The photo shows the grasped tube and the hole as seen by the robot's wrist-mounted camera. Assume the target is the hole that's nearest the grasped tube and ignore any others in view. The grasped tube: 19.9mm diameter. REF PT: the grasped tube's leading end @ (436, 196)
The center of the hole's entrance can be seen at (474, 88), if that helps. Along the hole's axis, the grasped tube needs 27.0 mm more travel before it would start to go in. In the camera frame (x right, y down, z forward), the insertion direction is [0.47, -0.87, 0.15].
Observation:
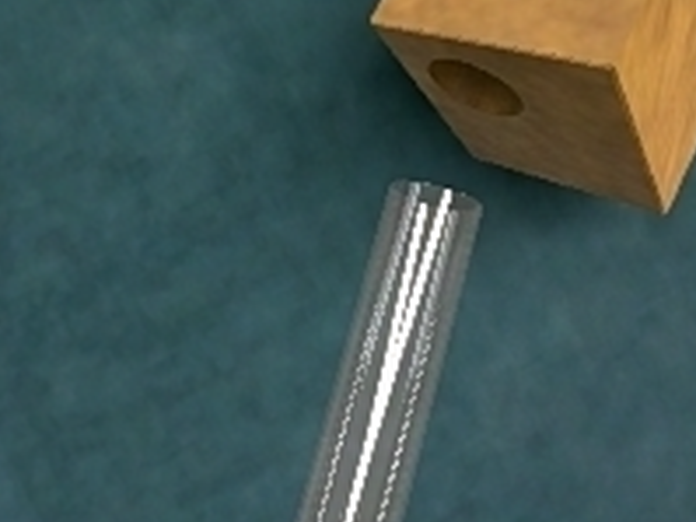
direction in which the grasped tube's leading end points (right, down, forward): [0.28, -0.94, 0.18]
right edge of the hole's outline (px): (522, 112)
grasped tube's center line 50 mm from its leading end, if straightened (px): (323, 414)

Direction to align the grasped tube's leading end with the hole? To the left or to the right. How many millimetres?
left, 3.3 mm

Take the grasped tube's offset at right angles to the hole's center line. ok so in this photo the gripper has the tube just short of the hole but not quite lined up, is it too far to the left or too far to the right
too far to the right
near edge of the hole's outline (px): (483, 69)
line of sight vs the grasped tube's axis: 77°
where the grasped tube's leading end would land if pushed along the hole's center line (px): (492, 87)

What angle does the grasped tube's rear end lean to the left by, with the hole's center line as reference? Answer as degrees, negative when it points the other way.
-12

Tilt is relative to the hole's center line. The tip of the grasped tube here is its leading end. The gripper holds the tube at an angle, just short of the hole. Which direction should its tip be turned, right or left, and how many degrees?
Right, 12 degrees
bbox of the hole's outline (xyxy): [427, 58, 523, 116]
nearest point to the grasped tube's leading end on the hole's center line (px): (419, 194)
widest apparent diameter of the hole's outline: 105 px
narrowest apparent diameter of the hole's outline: 39 px
